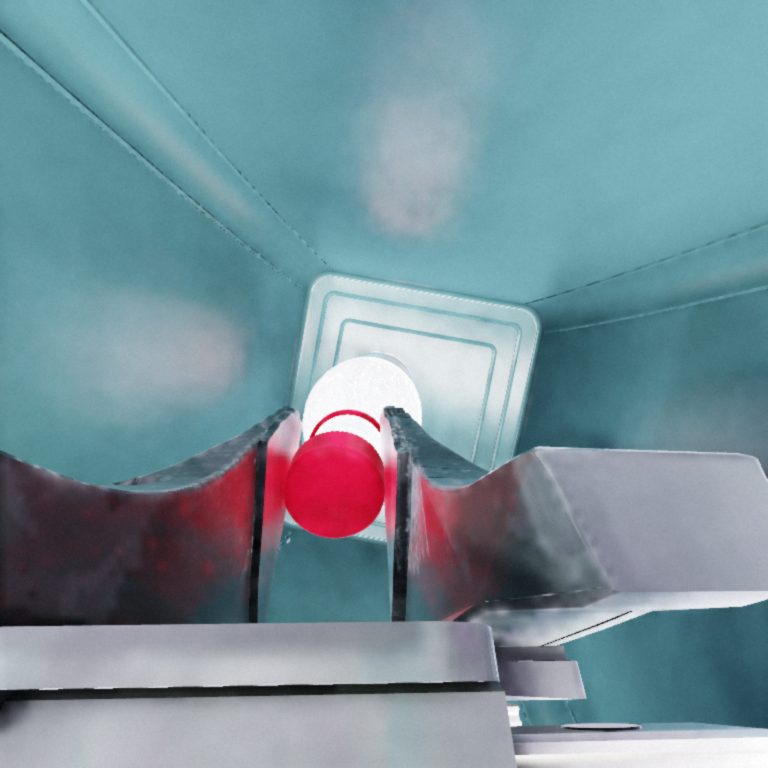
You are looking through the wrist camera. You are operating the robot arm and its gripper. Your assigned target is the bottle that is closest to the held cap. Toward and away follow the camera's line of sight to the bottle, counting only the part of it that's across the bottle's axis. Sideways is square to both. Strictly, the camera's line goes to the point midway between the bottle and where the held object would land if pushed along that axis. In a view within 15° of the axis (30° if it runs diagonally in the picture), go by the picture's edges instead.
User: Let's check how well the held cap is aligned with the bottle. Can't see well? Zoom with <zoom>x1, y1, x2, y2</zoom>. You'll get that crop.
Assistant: <zoom>240, 380, 420, 560</zoom>
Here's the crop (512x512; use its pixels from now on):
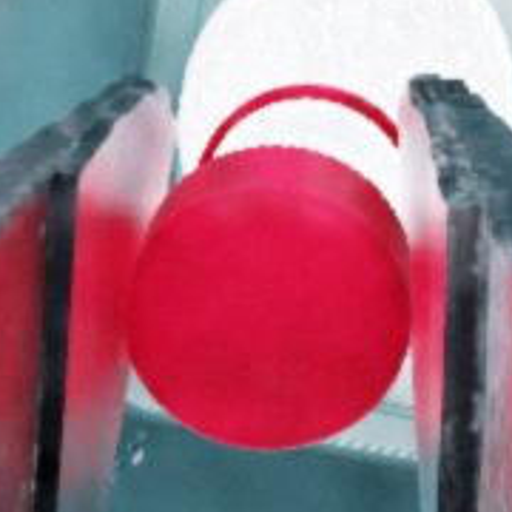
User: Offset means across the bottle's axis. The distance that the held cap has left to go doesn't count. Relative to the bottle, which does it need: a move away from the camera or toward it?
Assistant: toward
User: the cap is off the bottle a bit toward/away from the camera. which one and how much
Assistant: away, 2.7 mm
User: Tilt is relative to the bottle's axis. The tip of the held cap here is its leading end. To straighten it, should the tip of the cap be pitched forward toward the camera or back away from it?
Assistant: The tip should be pitched back away from the camera.
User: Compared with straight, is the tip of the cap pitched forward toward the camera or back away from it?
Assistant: The tip is pitched forward toward the camera.
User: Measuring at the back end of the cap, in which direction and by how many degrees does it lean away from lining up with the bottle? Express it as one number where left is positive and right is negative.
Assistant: -7°
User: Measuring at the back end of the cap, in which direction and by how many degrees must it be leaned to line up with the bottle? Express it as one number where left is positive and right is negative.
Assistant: +7°
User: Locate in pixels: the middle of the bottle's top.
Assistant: x=294, y=229
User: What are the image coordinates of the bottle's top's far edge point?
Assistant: x=253, y=316
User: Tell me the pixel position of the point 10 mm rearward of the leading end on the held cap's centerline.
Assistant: x=269, y=313
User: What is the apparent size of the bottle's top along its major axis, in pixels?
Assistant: 200 px
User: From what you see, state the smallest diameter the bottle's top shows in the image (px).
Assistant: 192 px
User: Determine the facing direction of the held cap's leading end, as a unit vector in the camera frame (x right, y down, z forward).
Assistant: [-0.02, -0.25, 0.97]
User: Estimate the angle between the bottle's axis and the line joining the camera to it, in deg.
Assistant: 19 deg
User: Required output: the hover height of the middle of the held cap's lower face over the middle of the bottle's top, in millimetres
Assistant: 7.7 mm
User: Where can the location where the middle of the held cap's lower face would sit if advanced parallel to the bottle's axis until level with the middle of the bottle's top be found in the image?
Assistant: x=287, y=249
